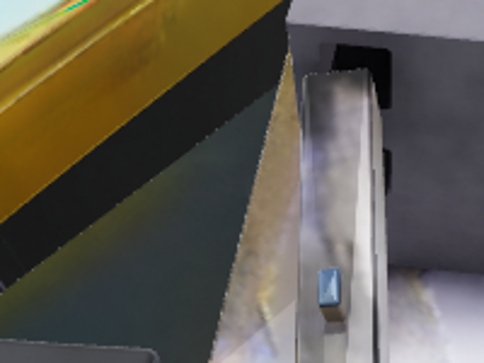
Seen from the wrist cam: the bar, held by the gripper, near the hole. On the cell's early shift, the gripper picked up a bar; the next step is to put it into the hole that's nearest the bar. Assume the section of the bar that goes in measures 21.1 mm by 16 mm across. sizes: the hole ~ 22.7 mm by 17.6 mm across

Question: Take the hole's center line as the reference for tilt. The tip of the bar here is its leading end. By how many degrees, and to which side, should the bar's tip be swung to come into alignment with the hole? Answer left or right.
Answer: 10 degrees, right
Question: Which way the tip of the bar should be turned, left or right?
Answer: It should be turned to the right.
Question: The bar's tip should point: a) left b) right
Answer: b
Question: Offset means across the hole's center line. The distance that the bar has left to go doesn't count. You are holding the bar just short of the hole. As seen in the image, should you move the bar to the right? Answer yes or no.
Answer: Yes
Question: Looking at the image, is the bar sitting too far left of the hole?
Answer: Yes
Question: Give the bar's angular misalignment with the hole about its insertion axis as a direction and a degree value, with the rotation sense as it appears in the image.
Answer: anticlockwise 7 deg
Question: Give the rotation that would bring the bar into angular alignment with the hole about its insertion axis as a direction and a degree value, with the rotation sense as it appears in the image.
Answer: clockwise 7 deg
